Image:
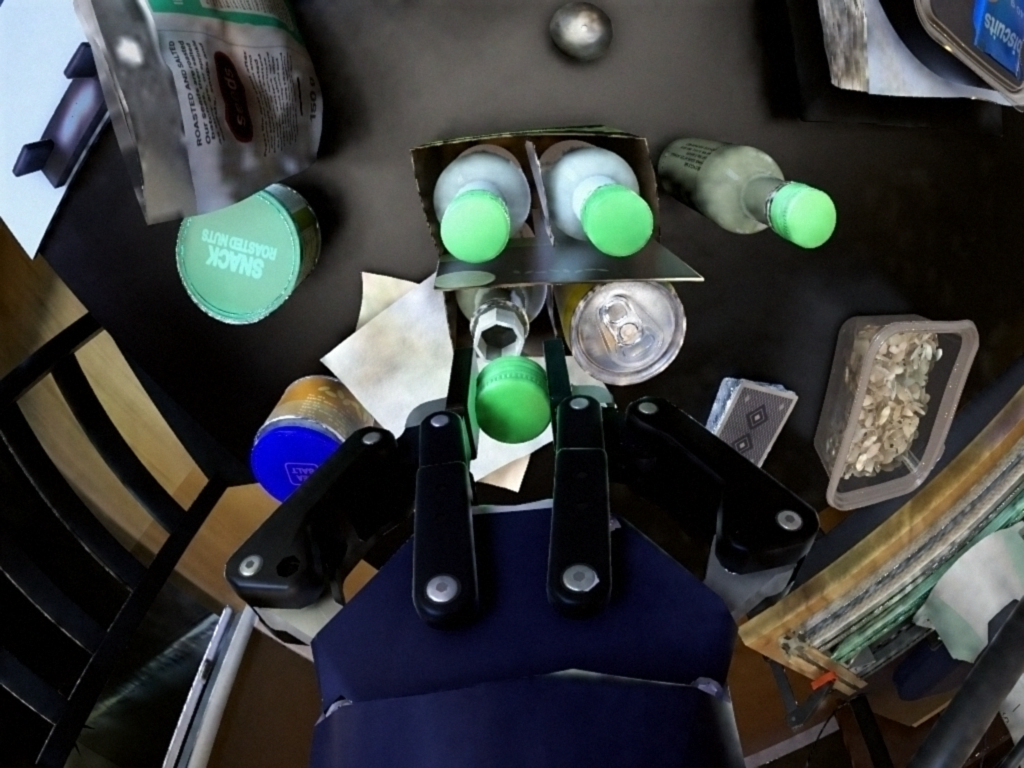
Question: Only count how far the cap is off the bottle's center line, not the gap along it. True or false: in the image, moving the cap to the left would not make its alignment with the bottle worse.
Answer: True
